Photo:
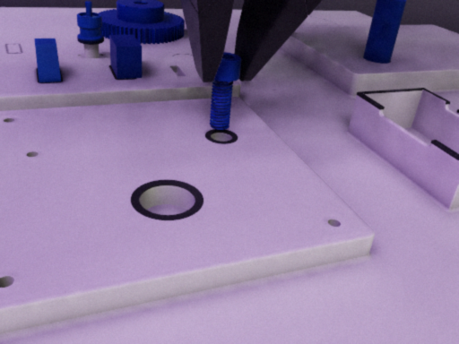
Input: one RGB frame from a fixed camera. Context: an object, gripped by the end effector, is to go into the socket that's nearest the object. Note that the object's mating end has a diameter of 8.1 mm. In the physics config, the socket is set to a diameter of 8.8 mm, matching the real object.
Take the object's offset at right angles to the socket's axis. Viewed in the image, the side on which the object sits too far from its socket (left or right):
Left

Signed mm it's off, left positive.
1 mm

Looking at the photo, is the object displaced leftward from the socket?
Yes

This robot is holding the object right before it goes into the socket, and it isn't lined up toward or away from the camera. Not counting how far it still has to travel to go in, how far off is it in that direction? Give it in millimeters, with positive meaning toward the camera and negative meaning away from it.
-6 mm

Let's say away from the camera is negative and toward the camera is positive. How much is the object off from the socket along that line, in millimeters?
-6 mm

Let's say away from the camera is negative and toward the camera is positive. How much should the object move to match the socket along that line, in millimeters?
+6 mm
